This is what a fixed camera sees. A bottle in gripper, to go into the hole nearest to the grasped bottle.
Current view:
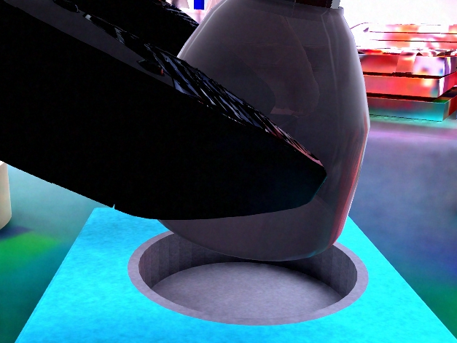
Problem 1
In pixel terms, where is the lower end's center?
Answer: (243, 206)
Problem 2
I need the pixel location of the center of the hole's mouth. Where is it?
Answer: (247, 261)
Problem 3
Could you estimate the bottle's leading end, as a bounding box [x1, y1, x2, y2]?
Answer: [144, 165, 339, 264]
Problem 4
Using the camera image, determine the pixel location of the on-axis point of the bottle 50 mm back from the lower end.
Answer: (274, 60)
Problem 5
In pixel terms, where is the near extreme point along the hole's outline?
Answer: (246, 318)
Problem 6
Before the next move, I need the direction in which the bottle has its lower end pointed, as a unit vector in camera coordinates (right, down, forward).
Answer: [-0.18, 0.90, 0.40]
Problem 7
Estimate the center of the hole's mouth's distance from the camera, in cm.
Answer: 16.4 cm
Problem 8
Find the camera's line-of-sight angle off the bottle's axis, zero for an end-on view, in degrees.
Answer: 63 degrees
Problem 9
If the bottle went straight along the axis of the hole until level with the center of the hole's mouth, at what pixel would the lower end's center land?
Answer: (241, 245)
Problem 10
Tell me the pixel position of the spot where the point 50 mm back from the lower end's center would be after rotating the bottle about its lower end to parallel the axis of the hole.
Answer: (248, 55)
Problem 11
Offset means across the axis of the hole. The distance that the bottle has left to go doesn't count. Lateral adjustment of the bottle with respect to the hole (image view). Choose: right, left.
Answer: Right
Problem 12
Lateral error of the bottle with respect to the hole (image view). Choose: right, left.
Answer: Left
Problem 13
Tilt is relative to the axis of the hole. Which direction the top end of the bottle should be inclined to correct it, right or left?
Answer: It should be inclined to the left.
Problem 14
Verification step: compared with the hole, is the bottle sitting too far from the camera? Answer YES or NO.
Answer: YES
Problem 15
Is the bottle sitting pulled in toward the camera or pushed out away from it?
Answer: Pushed out away from the camera, 13 mm.
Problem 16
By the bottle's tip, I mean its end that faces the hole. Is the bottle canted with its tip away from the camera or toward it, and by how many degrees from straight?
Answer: Tip away from the camera, 9°
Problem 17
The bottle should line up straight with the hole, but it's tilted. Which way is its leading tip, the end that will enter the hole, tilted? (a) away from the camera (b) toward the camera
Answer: a
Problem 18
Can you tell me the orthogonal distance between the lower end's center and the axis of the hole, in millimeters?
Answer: 13 mm
